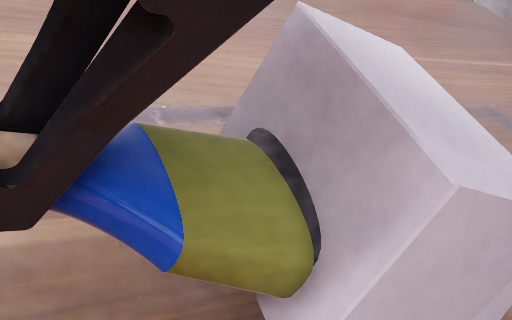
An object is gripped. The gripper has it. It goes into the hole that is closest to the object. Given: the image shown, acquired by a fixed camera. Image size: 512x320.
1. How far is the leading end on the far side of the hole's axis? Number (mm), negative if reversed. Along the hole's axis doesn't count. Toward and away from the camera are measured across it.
1
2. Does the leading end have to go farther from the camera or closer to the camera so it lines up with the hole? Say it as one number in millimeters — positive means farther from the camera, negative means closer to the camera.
-1
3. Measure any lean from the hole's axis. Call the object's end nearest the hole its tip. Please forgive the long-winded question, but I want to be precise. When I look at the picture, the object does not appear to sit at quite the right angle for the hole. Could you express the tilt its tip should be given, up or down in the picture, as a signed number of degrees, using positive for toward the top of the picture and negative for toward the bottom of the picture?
-2.2°
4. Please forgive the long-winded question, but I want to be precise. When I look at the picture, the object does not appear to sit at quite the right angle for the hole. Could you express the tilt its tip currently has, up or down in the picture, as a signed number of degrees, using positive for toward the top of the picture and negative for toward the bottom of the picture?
+2.2°
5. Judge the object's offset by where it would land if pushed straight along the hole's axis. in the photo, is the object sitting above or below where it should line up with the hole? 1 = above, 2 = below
2
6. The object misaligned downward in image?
Yes
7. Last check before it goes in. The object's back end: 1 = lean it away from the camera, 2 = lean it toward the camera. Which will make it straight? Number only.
1
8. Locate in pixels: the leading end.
(259, 212)
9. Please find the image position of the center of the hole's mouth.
(271, 201)
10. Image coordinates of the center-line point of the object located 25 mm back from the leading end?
(188, 203)
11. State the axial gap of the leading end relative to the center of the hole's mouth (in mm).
3
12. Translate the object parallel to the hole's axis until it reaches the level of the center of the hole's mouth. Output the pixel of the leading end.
(267, 214)
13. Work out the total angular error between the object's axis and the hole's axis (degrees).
6.0
